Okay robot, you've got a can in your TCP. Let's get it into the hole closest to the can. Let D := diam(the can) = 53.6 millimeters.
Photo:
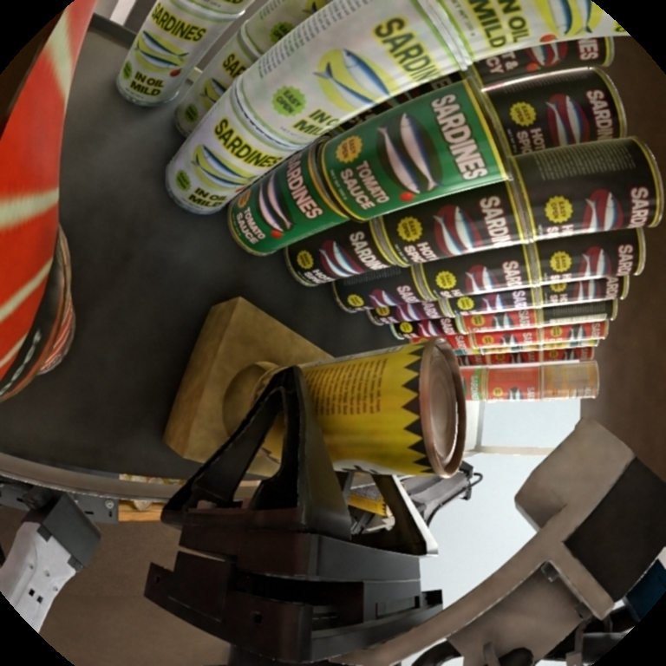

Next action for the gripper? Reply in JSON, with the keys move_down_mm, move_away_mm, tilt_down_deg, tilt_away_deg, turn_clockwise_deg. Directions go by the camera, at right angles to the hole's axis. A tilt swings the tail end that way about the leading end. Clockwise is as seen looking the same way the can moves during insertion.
{"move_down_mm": -0.8, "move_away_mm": -4.6, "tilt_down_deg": 8, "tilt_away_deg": -1, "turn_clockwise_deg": 0}
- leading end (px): [287, 415]
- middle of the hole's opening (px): [264, 409]
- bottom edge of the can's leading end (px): [284, 464]
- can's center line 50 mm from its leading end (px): [367, 413]
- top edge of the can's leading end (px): [291, 368]
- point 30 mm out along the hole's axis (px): [299, 416]
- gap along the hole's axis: 15.8 mm
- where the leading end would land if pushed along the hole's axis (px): [270, 412]
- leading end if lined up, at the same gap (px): [281, 412]
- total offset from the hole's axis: 4.7 mm
